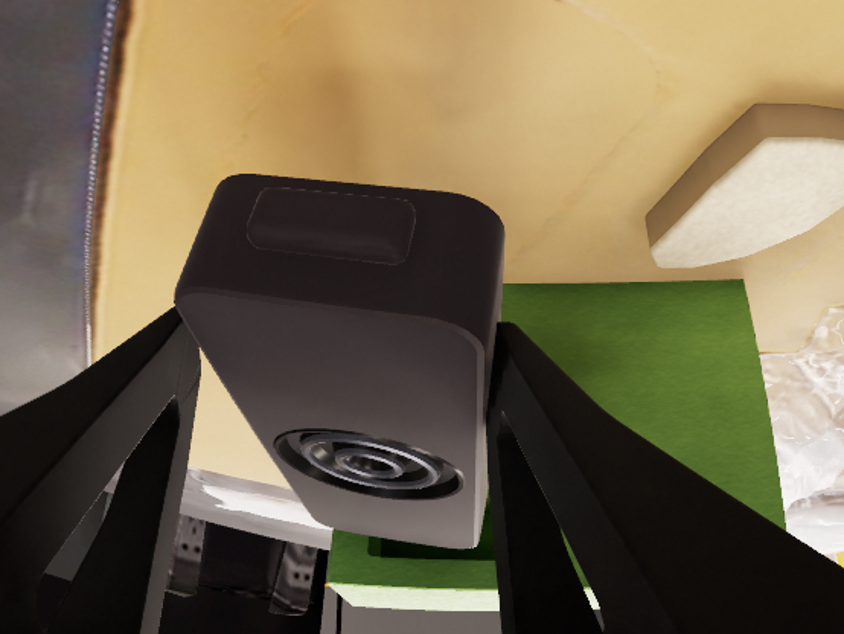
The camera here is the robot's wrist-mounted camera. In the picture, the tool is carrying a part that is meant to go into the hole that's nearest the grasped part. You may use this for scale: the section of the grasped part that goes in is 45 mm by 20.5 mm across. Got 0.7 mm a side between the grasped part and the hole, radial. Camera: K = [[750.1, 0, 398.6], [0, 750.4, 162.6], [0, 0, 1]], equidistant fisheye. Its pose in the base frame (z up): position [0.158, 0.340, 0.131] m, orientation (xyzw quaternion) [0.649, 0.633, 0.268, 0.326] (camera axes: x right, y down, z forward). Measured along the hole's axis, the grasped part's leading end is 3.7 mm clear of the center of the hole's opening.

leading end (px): [403, 507]
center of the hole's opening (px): [452, 522]
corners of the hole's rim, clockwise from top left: [371, 482], [536, 485], [536, 560], [366, 556]
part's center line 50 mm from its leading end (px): [384, 447]
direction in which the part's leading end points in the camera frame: [0.09, 0.66, 0.74]
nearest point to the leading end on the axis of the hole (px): [452, 519]
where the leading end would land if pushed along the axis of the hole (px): [403, 510]
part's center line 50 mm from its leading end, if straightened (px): [386, 451]
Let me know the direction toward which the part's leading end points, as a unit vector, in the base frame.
[1.00, 0.03, 0.02]
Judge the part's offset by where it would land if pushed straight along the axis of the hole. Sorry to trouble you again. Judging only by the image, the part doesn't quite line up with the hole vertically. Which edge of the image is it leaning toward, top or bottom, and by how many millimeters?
Top, 3.9 mm
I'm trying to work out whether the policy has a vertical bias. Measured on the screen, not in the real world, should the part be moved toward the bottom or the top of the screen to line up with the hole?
Bottom
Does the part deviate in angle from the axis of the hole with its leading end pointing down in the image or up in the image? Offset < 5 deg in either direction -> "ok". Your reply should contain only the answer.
ok
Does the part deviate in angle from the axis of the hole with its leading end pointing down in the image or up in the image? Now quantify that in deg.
down, 1 deg
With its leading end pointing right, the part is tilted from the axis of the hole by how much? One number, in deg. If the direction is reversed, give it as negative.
+1
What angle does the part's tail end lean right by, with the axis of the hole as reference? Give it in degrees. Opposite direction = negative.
-1
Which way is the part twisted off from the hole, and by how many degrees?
Clockwise, 7°
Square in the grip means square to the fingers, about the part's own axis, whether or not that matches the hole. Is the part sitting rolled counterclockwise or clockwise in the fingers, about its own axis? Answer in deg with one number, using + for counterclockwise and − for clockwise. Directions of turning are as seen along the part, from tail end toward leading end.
-10
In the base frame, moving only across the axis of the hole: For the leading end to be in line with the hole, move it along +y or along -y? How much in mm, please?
+y, 13.6 mm
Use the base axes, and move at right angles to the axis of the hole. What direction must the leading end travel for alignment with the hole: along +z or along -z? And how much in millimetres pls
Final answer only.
+z, 3.0 mm
